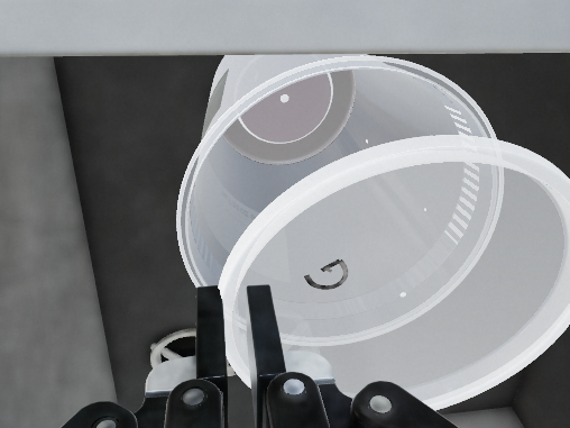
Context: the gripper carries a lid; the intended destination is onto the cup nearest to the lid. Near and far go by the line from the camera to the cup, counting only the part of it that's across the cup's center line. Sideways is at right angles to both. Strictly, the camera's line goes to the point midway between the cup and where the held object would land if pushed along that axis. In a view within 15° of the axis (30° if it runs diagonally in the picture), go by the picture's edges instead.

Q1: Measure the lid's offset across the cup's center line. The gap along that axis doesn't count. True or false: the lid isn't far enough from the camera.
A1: False
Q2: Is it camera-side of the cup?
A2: No.
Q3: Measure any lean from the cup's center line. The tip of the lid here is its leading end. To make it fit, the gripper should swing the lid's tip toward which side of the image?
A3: Left
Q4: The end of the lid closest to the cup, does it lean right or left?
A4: It leans right.
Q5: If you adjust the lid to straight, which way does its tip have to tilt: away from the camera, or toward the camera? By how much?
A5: Away from the camera, 5 degrees
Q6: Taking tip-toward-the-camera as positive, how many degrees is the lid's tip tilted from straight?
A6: 5 degrees
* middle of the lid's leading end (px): (402, 292)
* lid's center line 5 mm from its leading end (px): (407, 304)
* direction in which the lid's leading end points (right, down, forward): [-0.13, -0.59, 0.80]
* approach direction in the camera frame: [-0.15, -0.50, 0.85]
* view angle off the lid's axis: 49°
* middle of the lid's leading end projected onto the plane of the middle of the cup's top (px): (377, 246)
